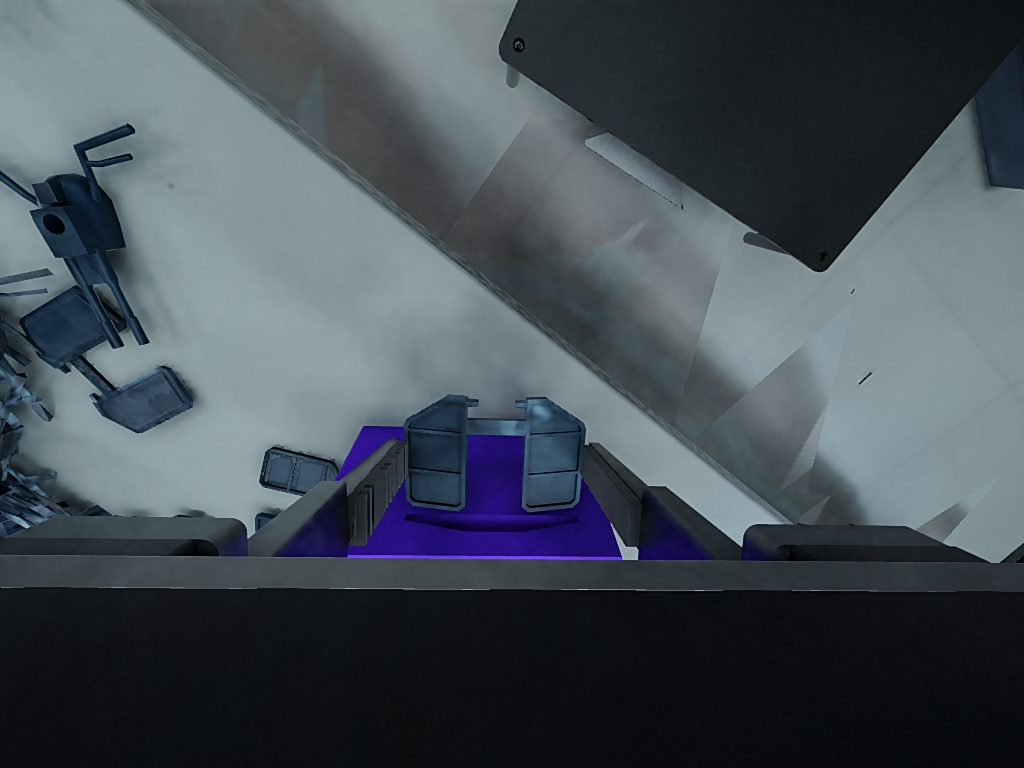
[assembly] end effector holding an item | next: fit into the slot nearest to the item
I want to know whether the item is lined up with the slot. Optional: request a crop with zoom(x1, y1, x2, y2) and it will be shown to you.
zoom(380, 320, 670, 610)
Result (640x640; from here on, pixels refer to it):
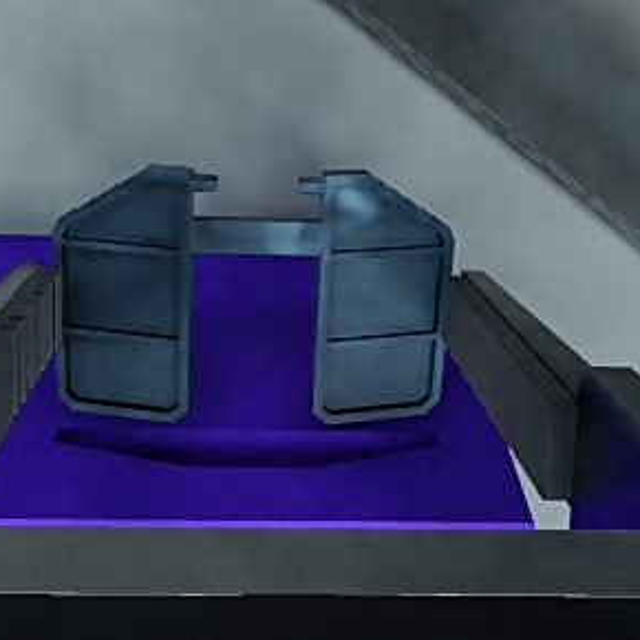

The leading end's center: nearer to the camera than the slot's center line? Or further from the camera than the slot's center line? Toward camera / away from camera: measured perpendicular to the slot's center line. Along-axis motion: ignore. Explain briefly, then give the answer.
Leading end at (250, 413), slot at (249, 448)
Gap along the axis ≈ 5.3 mm
Pushed straight in, it lands at (249, 437)
Its miss has a component of 10.9 px further from the camera
Scale that way ≈ 4.3 px/mm
Offset = 10.9 / 4.3 = 2.5 mm
Final answer: further

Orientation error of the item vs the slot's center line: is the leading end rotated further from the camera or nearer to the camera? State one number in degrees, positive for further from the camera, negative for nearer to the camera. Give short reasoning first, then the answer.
If it were straight, the item would be seen about 48° from end-on
It's seen about 58° from end-on
Its back end leans 58 - 48 = 10° further from the camera, so its leading end points nearer to the camera
Final answer: -10
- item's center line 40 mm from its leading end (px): (257, 188)
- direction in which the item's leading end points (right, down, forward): [-0.04, 0.96, 0.27]
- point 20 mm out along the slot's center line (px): (253, 353)
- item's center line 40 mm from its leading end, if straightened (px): (258, 207)
